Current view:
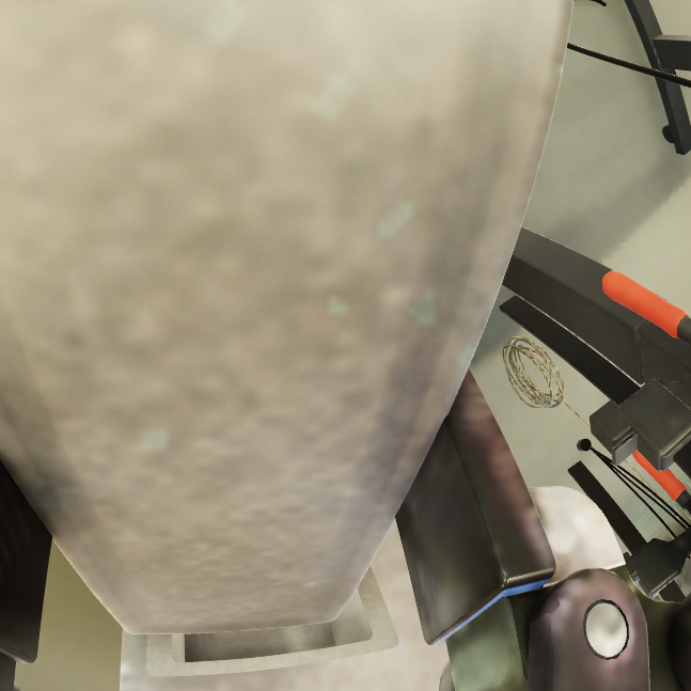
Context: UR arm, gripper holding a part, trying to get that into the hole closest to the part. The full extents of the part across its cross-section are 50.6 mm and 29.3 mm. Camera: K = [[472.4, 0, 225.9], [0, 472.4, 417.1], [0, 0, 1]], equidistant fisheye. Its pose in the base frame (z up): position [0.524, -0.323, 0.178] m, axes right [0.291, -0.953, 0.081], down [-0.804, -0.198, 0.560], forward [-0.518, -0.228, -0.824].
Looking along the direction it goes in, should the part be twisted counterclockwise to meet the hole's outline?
Yes.
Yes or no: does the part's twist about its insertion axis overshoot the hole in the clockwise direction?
Yes
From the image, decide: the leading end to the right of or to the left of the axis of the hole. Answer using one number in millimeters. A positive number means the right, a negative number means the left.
-10.3
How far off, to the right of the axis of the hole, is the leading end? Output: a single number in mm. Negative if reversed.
-10.3
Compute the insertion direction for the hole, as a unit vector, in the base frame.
[-0.95, -0.32, 0.00]
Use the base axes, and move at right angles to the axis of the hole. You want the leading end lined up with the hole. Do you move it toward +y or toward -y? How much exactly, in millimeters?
-y, 9.8 mm
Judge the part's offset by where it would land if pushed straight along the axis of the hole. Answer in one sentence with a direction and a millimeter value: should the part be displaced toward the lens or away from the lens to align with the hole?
It should be displaced 1.5 mm away from the lens.
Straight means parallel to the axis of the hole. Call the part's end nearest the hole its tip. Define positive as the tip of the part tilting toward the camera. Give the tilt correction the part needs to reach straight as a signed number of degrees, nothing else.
15
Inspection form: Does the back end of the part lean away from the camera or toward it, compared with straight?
The back end leans 15° toward the camera.
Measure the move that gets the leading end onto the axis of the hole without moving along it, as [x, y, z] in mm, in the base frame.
[3.3, -9.8, -0.3]
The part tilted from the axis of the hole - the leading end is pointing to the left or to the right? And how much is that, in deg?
left, 1°
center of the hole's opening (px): [267, 605]
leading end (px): [227, 576]
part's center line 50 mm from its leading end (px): [219, 456]
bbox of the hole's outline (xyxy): [170, 551, 374, 664]
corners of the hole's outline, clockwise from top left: [170, 569], [345, 551], [374, 639], [172, 664]
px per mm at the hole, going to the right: 3.7
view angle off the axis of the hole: 33°
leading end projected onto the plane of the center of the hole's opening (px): [229, 610]
